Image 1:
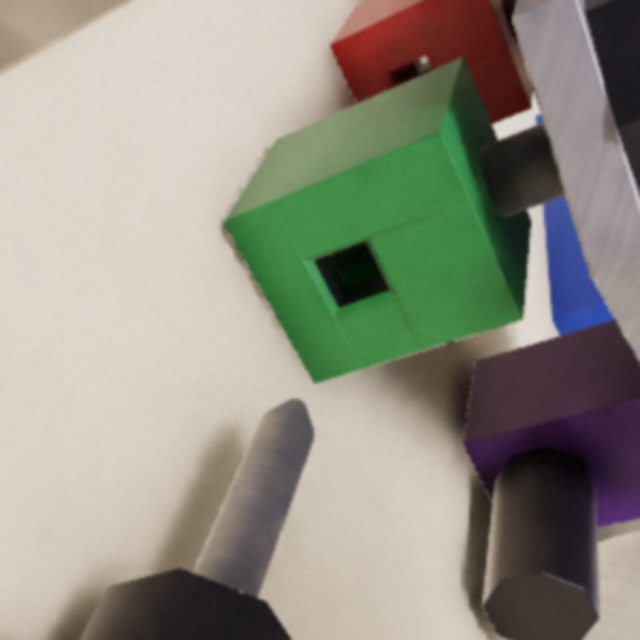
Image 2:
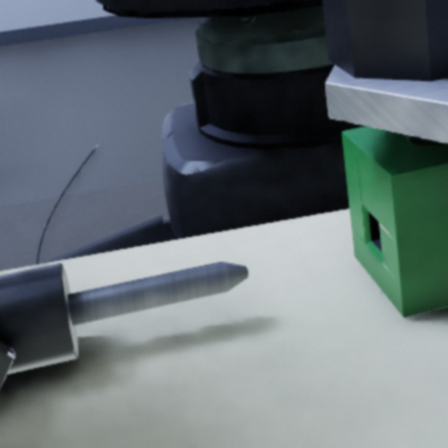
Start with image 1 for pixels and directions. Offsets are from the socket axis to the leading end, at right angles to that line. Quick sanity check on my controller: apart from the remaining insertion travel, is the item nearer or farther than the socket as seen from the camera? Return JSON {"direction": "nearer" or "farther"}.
{"direction": "farther"}
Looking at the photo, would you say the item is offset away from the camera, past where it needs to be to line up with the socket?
Yes
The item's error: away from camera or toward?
Away from the camera.
